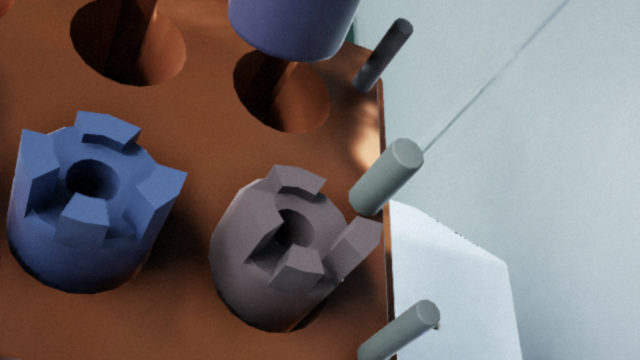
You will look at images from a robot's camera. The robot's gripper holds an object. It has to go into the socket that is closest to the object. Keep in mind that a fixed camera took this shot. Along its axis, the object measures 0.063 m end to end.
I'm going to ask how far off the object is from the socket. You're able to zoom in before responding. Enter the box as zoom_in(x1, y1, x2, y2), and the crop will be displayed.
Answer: zoom_in(100, 0, 380, 280)
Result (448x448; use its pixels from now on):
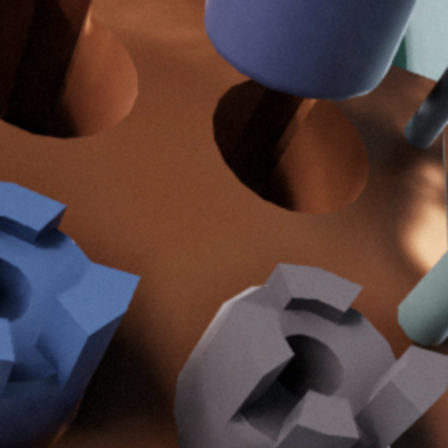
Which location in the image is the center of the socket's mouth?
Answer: x=292, y=134
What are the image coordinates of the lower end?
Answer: x=293, y=46
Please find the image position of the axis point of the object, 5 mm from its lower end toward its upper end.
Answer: x=303, y=19
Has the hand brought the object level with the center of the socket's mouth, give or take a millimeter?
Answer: No
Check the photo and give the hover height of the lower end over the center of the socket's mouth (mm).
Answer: 20.9 mm
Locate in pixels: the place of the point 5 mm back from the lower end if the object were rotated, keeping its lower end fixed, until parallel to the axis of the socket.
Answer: x=306, y=24
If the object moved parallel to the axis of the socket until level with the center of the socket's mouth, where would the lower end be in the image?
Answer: x=246, y=132
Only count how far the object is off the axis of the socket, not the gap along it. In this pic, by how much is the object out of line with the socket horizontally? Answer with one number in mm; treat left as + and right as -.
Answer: +7.0 mm
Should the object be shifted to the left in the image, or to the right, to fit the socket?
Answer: It should be shifted to the right.
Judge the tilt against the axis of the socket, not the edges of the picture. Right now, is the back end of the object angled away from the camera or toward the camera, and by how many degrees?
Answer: Away from the camera, 9 degrees
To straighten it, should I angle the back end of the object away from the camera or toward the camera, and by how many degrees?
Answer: Toward the camera, 9 degrees
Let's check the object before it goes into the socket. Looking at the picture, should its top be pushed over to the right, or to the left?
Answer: Right
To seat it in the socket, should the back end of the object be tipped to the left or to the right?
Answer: right
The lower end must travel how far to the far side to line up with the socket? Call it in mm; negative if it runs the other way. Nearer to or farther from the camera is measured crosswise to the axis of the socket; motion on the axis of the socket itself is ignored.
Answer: 5.3
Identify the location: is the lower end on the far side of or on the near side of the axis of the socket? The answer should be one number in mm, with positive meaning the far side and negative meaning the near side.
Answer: -5.3
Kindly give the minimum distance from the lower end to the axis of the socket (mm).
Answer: 8.8 mm
